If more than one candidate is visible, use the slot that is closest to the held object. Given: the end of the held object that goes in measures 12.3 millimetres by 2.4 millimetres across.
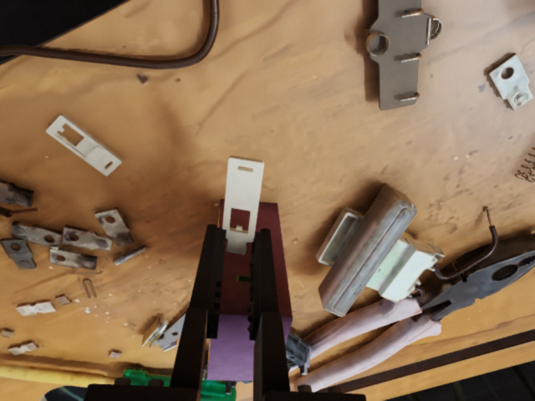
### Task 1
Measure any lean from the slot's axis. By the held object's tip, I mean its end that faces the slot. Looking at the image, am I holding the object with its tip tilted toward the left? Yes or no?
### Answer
No
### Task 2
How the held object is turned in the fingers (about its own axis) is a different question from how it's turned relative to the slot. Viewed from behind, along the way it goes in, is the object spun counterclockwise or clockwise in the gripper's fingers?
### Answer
clockwise
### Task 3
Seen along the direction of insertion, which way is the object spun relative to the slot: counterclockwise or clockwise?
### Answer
It's spun clockwise.
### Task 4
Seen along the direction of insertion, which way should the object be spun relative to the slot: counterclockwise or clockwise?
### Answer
It should be spun counterclockwise.
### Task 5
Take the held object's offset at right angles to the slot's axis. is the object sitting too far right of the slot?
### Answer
no
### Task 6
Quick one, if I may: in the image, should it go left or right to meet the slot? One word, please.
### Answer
right
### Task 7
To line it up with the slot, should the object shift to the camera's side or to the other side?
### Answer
the other side
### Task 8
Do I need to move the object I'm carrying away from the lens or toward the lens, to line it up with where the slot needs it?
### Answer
I need to move it away from the lens.
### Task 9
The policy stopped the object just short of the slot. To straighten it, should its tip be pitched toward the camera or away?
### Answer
Its tip should be pitched away from the camera.
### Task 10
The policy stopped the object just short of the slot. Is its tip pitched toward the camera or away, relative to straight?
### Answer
Its tip is pitched toward the camera.
